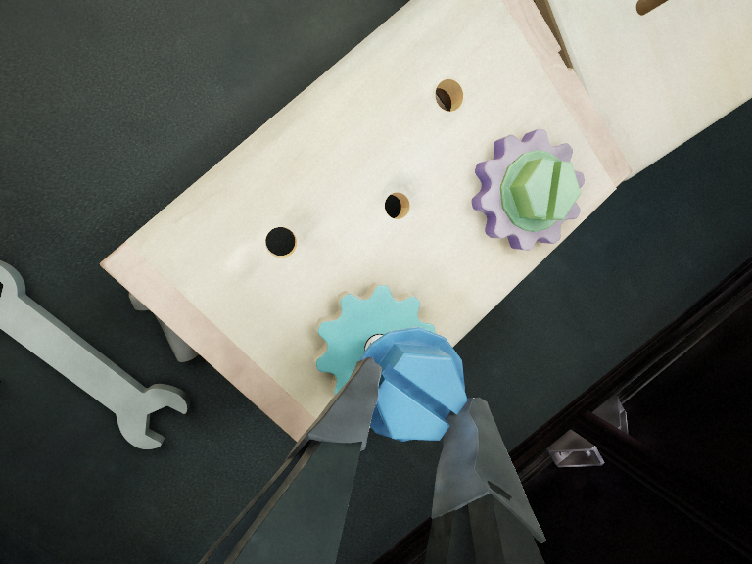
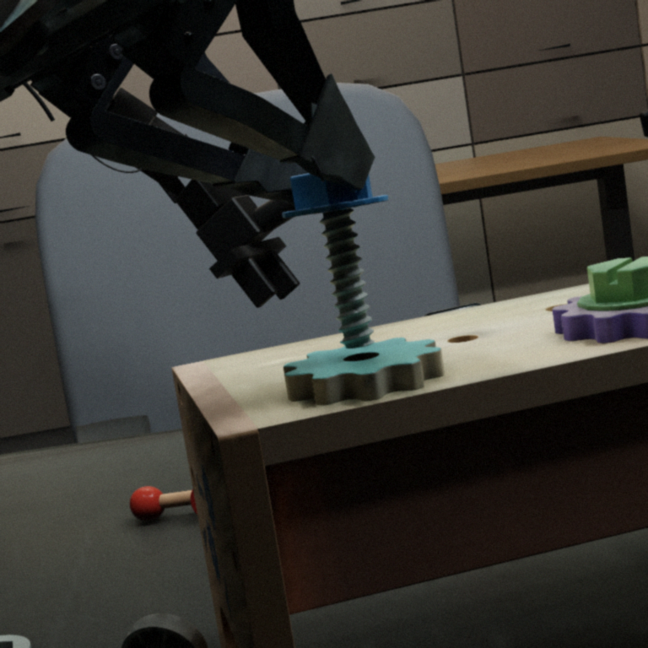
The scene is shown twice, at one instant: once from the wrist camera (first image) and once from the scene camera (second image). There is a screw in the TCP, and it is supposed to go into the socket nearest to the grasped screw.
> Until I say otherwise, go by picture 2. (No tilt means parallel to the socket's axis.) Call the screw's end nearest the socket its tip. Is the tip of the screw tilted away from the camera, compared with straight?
No
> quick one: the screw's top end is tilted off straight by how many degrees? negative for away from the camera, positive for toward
-4°
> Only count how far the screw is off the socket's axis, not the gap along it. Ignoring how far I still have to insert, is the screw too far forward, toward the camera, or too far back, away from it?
It's too far back.
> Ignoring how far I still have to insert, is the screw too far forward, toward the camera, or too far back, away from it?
It's too far back.
